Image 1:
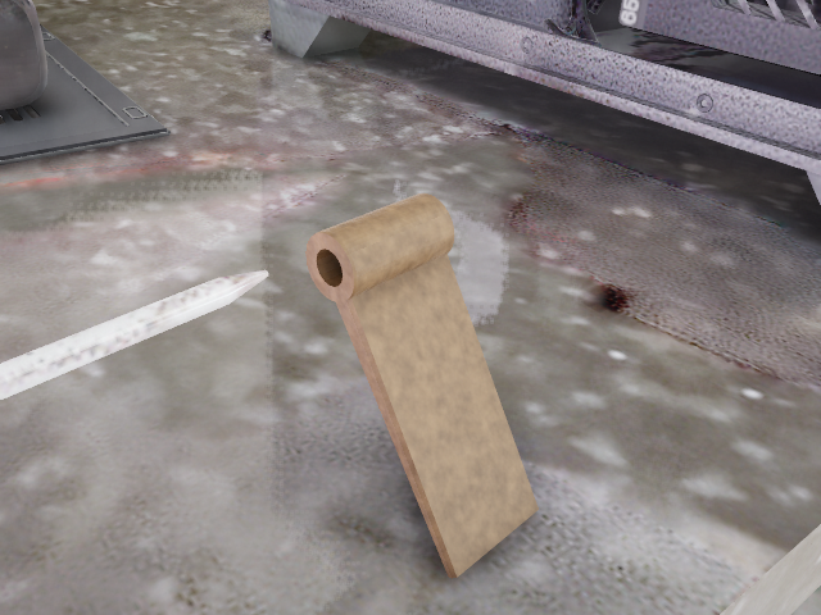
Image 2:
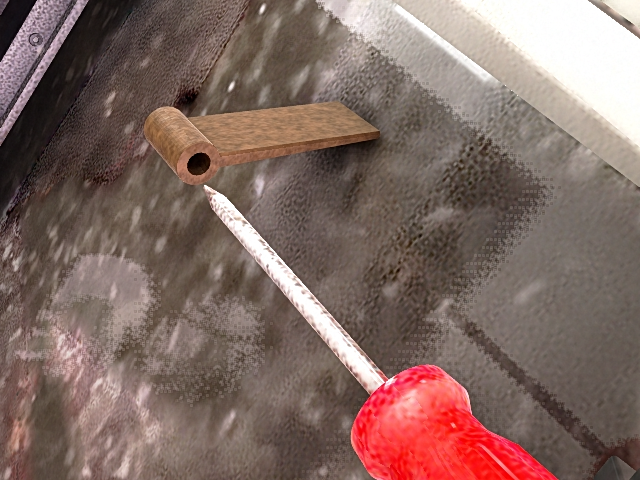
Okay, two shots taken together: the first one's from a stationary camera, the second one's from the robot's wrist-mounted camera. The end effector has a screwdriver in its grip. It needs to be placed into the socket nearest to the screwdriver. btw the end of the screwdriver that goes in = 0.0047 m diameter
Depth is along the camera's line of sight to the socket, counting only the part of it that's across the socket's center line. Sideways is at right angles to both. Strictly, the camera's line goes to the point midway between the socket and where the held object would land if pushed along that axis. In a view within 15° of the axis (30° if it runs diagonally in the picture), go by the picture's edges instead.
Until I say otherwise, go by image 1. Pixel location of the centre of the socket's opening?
(329, 268)
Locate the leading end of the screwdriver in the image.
(266, 273)
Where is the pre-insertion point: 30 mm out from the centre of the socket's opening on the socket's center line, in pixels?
(186, 328)
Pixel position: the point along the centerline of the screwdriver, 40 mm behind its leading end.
(38, 364)
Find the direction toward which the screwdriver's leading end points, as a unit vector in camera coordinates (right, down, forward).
[0.71, -0.35, 0.61]
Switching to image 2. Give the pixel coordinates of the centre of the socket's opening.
(198, 164)
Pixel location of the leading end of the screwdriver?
(205, 187)
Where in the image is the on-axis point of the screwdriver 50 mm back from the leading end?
(293, 289)
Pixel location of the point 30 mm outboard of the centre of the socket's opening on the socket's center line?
(244, 214)
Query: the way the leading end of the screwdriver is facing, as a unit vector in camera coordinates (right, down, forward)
[-0.51, -0.52, 0.69]
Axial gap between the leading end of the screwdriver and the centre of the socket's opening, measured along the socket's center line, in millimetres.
12.3 mm
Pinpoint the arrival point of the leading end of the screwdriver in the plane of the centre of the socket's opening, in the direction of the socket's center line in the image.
(187, 167)
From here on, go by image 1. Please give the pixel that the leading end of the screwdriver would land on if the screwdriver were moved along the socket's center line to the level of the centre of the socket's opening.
(320, 251)
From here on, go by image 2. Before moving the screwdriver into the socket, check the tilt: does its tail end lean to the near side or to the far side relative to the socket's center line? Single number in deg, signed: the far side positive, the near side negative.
1
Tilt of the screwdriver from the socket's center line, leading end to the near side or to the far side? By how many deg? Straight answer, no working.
near side, 1°
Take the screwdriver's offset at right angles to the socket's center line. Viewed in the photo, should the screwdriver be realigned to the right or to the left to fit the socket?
Right
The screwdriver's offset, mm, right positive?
-3.0 mm
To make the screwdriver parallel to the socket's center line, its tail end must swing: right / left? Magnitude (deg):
right, 1°
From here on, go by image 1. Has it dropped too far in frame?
No
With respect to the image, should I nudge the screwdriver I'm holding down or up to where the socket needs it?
down
